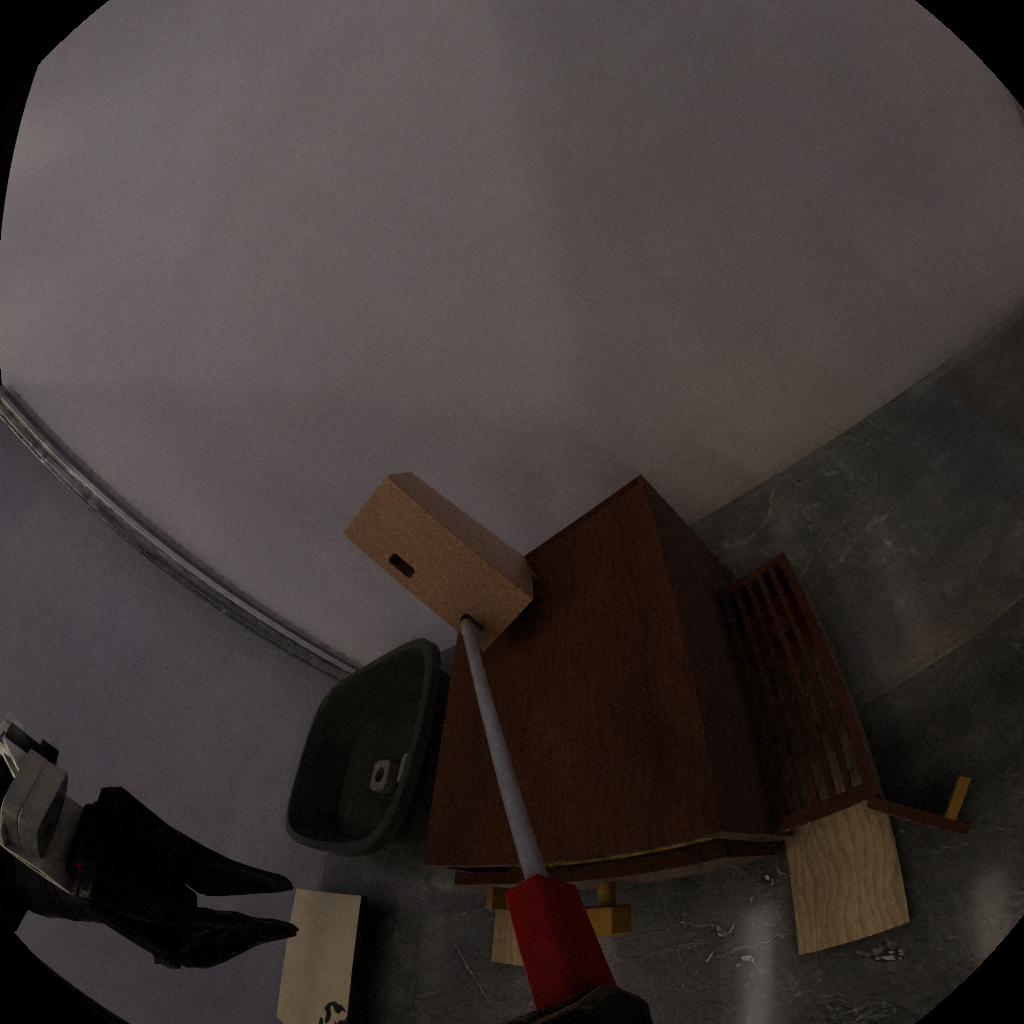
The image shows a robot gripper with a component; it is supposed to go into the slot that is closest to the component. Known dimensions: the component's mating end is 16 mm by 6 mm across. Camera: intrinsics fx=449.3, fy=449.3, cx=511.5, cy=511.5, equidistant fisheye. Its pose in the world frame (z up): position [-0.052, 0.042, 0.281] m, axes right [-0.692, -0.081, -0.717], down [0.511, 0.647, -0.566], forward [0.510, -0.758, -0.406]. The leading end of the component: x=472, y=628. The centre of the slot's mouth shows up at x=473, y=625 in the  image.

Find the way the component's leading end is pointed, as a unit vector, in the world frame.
[0.52, -0.85, -0.12]
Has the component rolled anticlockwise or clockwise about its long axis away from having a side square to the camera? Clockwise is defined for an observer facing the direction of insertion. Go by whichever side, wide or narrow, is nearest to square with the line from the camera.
anticlockwise
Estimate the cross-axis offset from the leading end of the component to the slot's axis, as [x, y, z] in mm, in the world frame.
[-0.1, 0.0, -0.1]
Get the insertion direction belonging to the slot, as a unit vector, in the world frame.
[0.42, -0.84, -0.35]
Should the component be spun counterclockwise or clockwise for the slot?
Counterclockwise
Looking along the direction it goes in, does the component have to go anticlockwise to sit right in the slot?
Yes
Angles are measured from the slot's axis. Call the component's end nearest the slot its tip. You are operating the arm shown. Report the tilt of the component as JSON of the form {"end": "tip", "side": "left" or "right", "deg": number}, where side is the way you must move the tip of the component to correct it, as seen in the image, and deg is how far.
{"end": "tip", "side": "right", "deg": 14}
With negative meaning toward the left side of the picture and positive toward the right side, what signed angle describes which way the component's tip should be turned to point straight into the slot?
+14°
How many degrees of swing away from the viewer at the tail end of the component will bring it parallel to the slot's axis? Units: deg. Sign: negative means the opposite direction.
-1
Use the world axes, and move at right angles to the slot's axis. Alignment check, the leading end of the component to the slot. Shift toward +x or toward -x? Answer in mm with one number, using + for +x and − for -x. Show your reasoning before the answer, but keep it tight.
Move to the right ≈ 0.1 mm, along [-0.51, 0.10, -0.85]
Move away from the viewer ≈ 0.0 mm, along [0.75, 0.54, -0.38]
x: 0.1 × -0.51 + 0.0 × 0.75 = -0.1 mm
Answer: -0.1
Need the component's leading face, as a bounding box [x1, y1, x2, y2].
[460, 618, 483, 637]
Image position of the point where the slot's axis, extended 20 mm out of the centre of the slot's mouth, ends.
x=469, y=638
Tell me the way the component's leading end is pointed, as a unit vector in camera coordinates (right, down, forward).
[-0.20, -0.22, 0.96]
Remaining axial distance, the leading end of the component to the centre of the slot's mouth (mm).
5.4 mm
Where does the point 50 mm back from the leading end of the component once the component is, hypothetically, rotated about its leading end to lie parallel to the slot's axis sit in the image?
x=460, y=667
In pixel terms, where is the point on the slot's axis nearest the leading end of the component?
x=472, y=628
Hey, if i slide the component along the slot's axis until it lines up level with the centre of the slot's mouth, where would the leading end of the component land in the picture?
x=473, y=624
